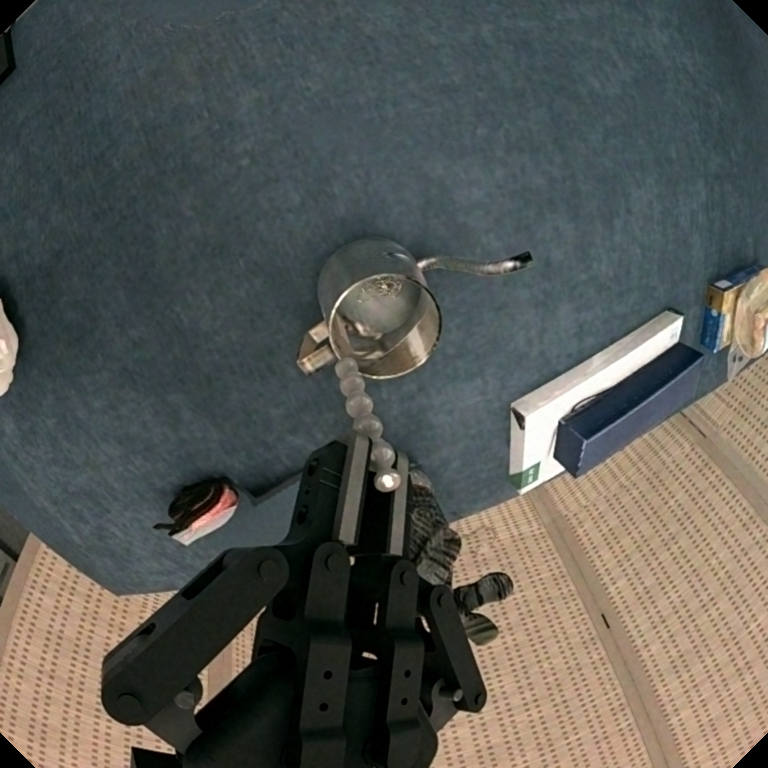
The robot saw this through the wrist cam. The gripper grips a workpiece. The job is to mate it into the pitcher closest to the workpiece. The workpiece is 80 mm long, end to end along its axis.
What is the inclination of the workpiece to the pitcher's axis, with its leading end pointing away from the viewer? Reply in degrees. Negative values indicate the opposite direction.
1

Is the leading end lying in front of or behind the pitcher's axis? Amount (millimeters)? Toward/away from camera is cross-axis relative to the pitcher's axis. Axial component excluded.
behind, 1.6 mm

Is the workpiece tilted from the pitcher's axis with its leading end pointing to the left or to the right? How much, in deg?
left, 6°
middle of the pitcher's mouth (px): (386, 329)
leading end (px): (346, 366)
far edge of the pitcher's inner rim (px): (396, 374)
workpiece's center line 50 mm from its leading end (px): (368, 427)
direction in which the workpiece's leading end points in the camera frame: [-0.25, -0.49, 0.83]
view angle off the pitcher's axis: 26°
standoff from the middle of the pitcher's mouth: 26.7 mm
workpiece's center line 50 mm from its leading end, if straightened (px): (354, 433)
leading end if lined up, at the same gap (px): (395, 351)
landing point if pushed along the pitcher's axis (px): (343, 342)
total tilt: 6°
